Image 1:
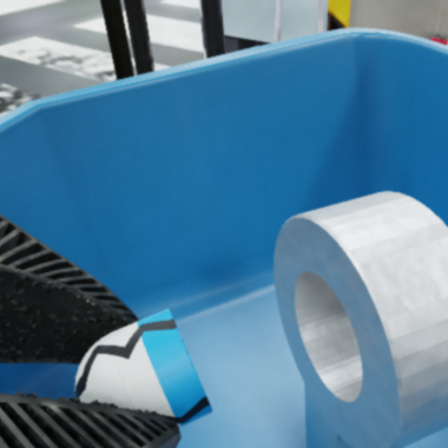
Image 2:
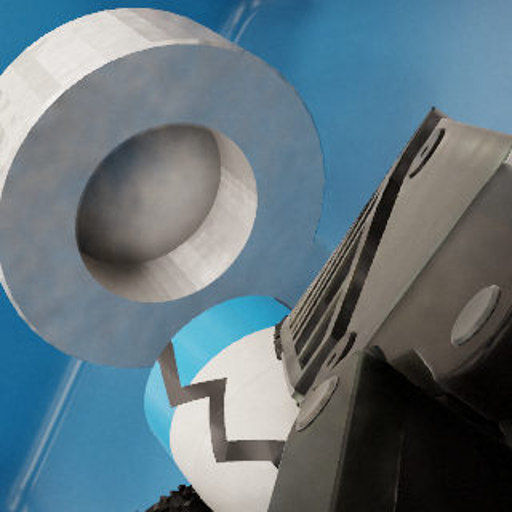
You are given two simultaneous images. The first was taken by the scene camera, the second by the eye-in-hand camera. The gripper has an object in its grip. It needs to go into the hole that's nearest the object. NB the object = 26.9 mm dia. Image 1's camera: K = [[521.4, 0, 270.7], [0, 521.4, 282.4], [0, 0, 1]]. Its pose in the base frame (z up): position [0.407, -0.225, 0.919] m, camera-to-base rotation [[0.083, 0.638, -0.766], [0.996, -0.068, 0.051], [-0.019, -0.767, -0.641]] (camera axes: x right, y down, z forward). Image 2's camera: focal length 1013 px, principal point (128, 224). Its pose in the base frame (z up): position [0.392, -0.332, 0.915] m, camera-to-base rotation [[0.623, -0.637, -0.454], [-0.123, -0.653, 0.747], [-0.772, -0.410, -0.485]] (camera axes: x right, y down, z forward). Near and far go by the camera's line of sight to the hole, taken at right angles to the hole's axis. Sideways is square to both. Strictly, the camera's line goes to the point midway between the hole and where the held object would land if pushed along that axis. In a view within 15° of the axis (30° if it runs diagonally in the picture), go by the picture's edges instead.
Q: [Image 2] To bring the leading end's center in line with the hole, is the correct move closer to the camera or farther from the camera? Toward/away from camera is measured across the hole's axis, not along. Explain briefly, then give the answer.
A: Image 2: leading end at (226, 373), hole at (168, 215)
Image 1: leading end at (190, 359), hole at (325, 336)
Let g be the gap along the axis, d the offset away from image 2's camera, and s the offset to the right in image 2
s ≈ -9.2 mm
In image 2 it looks 22.4 mm out along the axis: 0.53 g + 0.85 d + 0.04 s = 22.4
In image 1 it looks 32.3 mm out along the axis: 0.93 g + 0.35 d - 0.13 s = 32.3
Solving: g = 30.5 mm, d = 7.8 mm
Final answer: Closer
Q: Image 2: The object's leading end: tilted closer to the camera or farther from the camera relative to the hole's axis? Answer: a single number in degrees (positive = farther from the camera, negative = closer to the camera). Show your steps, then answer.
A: If it were straight, the object would be seen about 41° from end-on
It's seen about 50° from end-on
Its tail end leans 50 - 41 = 9° farther from the camera, so its leading end points closer to the camera
Final answer: -9
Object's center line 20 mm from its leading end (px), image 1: (111, 395)
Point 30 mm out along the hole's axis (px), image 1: (206, 379)
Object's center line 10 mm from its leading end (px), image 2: (263, 416)
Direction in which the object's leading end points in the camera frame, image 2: [-0.43, -0.47, 0.77]
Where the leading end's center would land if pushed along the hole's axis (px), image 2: (152, 280)
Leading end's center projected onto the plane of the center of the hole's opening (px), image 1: (303, 320)
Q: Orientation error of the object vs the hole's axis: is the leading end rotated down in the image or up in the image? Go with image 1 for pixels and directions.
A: Up
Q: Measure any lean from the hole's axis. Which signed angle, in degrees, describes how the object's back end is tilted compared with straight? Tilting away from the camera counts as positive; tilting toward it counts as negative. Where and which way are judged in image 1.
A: +7°
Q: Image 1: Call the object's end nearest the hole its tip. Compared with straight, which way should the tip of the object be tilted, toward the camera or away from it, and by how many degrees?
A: Away from the camera, 7°
